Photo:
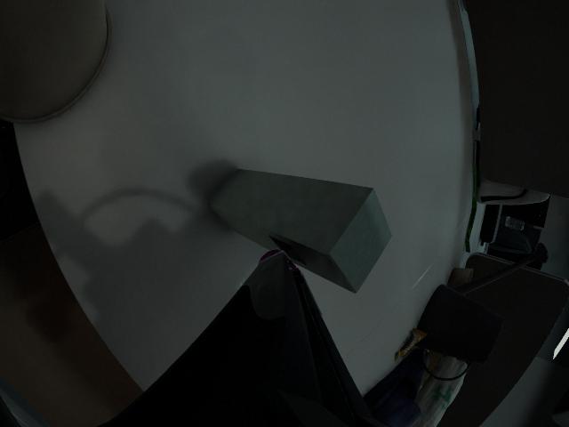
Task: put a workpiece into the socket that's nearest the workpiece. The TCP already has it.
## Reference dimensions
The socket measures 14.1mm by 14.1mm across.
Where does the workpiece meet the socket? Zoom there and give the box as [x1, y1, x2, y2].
[230, 200, 330, 300]
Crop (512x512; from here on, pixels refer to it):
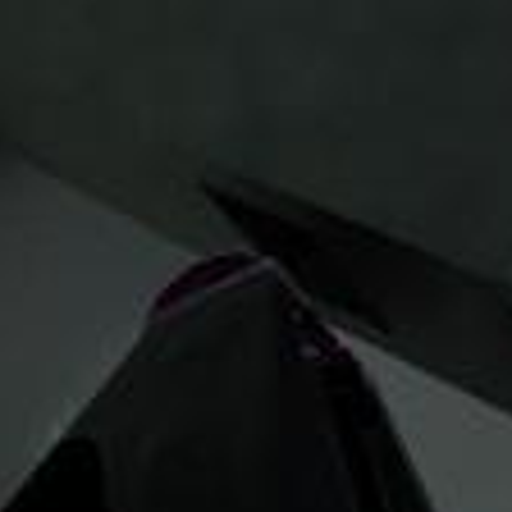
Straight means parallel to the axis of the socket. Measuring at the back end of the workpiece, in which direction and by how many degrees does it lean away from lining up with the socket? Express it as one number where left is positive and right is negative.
+9.4°
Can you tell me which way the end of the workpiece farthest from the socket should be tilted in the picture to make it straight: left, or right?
Right
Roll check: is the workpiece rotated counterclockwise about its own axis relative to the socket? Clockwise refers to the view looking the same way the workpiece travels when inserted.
No
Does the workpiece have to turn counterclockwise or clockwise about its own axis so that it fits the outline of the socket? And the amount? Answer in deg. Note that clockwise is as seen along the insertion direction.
Counterclockwise, 8.4 degrees
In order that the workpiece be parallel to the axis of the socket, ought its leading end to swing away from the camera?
Yes
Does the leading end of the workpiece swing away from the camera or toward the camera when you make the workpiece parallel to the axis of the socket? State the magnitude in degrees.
Away, 10.9 degrees
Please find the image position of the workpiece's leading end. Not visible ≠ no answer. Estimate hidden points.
(310, 308)
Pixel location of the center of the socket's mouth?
(296, 258)
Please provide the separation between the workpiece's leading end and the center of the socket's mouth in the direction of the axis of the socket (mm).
2.4 mm
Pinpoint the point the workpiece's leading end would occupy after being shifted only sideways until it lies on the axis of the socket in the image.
(276, 283)
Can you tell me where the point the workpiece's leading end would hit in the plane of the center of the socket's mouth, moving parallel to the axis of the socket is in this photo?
(329, 283)
